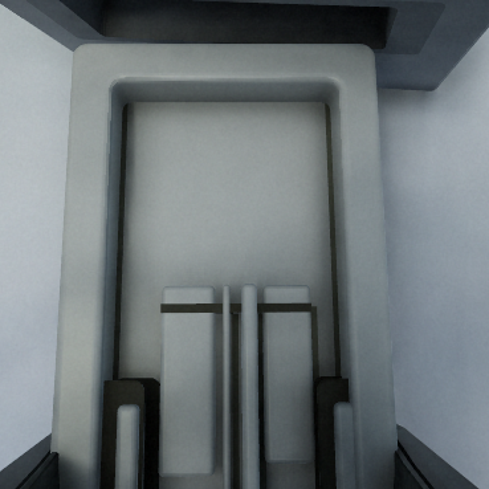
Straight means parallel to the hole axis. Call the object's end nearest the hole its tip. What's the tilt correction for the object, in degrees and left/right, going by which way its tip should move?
5° right
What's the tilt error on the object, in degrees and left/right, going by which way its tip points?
5° left
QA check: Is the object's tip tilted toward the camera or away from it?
The tip is tilted 15° away from the camera.
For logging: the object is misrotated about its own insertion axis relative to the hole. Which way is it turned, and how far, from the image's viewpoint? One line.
clockwise 9 degrees
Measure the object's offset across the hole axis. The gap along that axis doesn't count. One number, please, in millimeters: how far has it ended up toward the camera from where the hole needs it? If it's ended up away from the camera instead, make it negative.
-8.5 mm
